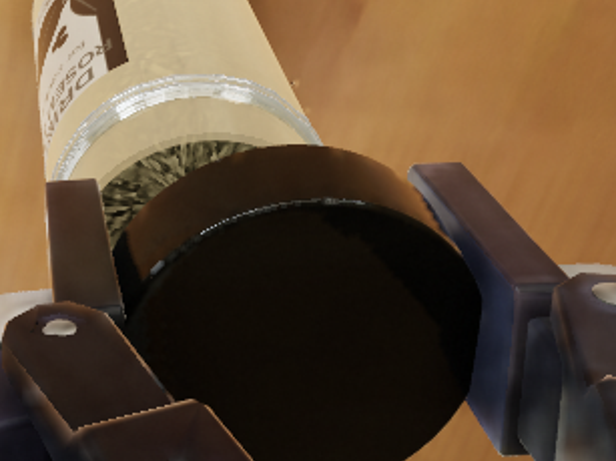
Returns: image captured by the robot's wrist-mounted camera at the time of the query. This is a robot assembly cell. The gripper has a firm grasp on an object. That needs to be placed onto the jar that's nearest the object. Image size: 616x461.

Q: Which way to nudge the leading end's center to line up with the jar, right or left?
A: left

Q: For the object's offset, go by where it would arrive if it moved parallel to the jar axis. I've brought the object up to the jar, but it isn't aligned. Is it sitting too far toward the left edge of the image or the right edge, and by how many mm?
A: The right edge, 7.1 mm

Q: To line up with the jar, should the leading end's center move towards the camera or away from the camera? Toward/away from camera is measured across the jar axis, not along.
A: away

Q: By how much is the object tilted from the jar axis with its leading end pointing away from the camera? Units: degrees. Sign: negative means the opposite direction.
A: -1

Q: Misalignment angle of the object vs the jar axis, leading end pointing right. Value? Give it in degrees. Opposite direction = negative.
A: -1

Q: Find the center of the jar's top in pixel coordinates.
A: (204, 255)

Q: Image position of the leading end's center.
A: (274, 297)

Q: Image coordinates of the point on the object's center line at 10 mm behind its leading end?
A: (294, 348)

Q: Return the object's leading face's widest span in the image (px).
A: 359 px

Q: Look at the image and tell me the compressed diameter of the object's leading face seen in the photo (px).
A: 282 px

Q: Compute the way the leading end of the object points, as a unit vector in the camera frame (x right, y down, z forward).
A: [-0.06, -0.44, 0.89]

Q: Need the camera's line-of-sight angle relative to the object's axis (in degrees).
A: 39 degrees

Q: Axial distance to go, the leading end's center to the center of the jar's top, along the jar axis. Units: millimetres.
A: 18.2 mm

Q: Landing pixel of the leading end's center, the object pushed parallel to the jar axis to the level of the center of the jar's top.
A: (246, 219)
